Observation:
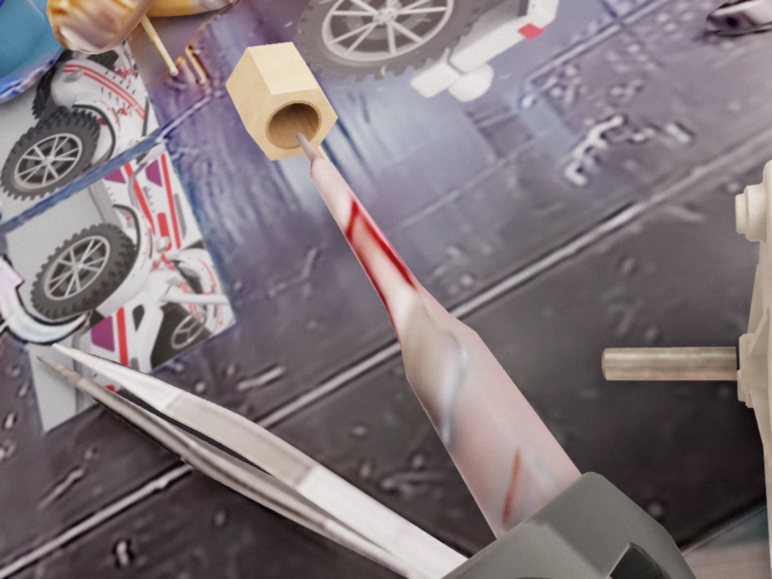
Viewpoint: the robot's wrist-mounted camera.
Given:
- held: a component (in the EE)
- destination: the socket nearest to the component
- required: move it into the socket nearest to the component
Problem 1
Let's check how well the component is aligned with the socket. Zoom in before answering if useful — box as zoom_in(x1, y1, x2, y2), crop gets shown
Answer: zoom_in(210, 60, 380, 230)
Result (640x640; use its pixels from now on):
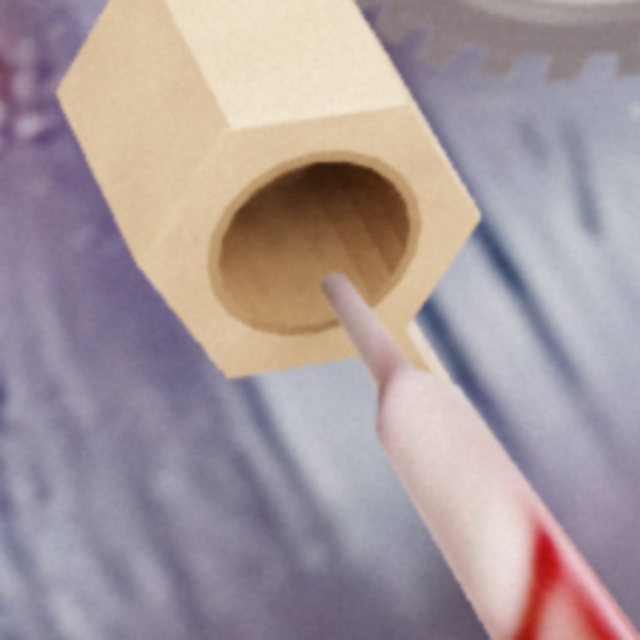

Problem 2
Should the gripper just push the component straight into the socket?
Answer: No. Swing the component's tail end 4° to the left and 3° nearer to the camera, pivoting on its leading end. Then push it straight in.
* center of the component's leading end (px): (332, 280)
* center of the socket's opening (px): (315, 245)
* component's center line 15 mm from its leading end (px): (451, 465)
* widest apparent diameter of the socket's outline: 200 px
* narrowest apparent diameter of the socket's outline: 153 px
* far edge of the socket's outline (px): (350, 311)
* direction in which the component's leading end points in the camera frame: [-0.45, -0.71, 0.55]
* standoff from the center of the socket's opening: 3.0 mm
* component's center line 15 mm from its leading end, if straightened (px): (429, 464)
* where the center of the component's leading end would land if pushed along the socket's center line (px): (313, 245)
